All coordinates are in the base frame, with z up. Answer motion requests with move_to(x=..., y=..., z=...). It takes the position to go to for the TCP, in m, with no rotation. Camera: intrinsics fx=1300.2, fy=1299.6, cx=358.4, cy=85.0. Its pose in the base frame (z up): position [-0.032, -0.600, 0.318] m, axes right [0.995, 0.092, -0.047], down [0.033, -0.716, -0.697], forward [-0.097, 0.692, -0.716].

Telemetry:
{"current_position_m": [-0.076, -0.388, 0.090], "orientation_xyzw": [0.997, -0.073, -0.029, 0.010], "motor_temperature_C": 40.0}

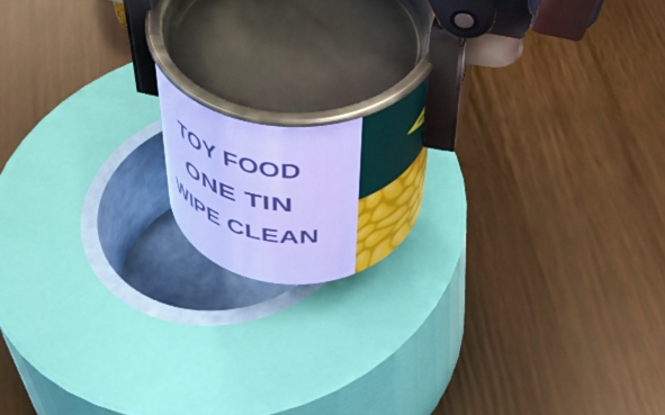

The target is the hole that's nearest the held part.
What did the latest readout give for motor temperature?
40.0 C
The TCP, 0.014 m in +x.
move_to(x=-0.062, y=-0.388, z=0.090)
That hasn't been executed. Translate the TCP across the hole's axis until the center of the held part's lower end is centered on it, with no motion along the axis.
move_to(x=-0.098, y=-0.380, z=0.090)
